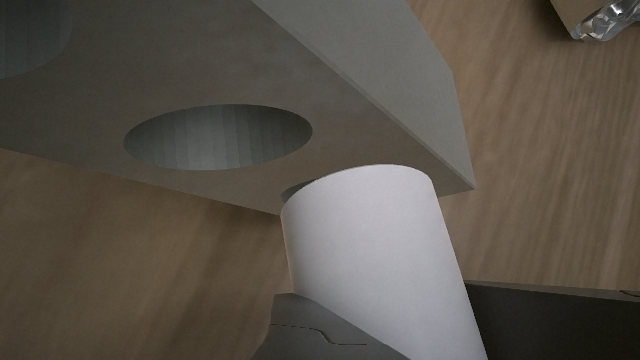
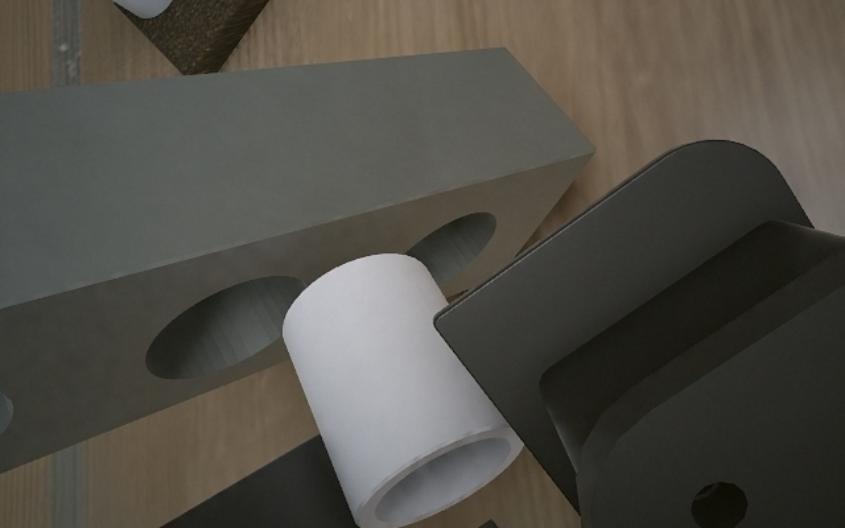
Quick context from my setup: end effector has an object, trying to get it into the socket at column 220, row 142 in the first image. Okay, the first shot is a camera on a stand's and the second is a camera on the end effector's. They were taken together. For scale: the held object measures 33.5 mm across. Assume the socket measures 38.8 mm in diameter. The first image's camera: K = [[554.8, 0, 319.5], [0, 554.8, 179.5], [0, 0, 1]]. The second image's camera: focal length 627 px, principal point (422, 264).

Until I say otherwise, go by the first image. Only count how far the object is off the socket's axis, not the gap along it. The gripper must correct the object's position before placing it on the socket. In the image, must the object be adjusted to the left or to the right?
To the left

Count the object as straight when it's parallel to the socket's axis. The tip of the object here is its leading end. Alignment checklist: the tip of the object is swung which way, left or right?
left

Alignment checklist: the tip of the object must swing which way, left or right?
right

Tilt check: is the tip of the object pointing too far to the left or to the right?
left

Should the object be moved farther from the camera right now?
No

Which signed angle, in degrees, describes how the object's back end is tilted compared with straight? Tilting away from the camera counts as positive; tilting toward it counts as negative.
-13°
